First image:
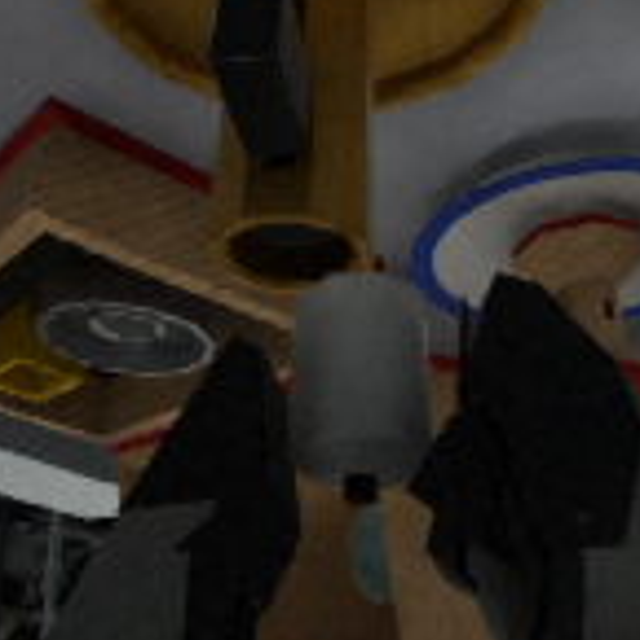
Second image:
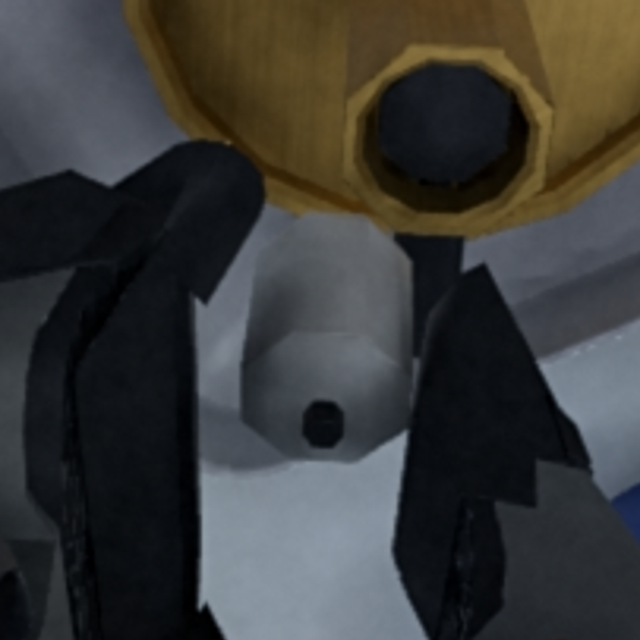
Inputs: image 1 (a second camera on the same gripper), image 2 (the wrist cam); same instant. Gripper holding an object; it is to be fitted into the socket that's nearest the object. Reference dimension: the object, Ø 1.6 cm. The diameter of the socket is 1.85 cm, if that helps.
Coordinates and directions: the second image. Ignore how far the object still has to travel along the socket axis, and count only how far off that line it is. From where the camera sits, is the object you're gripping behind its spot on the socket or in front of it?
Behind
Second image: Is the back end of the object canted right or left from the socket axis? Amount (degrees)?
left, 1 degree
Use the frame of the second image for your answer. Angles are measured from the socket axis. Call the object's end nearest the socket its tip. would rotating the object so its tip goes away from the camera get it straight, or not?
yes
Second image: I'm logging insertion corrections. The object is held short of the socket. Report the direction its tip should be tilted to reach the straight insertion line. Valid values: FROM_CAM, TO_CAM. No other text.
FROM_CAM
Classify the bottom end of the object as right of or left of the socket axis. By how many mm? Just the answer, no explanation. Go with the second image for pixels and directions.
left, 12 mm
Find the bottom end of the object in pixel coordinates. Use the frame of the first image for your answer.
(361, 301)
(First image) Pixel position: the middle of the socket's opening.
(291, 259)
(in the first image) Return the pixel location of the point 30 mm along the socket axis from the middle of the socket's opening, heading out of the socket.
(282, 458)
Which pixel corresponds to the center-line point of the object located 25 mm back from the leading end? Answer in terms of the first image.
(360, 486)
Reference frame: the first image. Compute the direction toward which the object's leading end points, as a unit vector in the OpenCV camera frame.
[-0.02, -0.76, 0.65]
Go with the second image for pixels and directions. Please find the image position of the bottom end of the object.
(333, 267)
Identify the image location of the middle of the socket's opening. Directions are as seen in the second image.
(445, 145)
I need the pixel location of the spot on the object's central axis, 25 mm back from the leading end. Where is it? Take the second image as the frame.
(323, 421)
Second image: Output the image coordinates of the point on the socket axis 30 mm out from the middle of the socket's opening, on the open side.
(459, 282)
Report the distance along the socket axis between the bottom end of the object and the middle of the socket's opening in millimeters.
12 mm
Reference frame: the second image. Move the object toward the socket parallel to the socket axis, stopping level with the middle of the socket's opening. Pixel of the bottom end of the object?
(336, 215)
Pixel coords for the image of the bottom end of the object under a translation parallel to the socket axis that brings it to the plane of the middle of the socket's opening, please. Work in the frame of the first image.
(362, 220)
